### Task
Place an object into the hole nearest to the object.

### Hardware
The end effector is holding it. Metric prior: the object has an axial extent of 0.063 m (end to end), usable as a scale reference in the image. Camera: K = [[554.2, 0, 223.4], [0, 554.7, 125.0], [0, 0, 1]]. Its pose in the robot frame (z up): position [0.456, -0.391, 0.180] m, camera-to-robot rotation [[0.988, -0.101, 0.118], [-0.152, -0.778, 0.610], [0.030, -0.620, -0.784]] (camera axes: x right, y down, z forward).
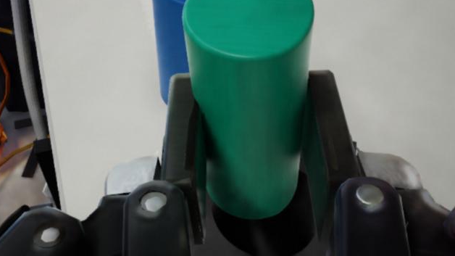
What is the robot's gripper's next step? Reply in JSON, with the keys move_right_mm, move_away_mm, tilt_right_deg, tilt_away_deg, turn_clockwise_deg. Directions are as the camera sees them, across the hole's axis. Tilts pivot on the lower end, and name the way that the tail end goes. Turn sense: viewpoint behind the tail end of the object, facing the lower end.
{"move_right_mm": 5.6, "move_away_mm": -4.6, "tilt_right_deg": 5, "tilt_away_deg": 0, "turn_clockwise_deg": 0}

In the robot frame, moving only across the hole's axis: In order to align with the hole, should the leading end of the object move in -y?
Yes

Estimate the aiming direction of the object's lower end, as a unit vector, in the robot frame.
[0.08, -0.02, -1.00]

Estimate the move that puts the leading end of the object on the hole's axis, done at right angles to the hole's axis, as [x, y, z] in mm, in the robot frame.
[3.9, -6.2, 0.0]
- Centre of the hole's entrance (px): [267, 205]
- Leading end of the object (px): [252, 178]
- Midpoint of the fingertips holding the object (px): [249, 103]
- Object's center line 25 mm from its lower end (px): [251, 125]
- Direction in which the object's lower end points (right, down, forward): [0.05, 0.63, 0.78]

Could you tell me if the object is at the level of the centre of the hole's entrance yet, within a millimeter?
No
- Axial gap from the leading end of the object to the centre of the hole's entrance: 6 mm
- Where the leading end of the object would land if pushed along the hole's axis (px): [250, 189]
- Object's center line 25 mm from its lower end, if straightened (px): [258, 125]
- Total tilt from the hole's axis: 4.6°
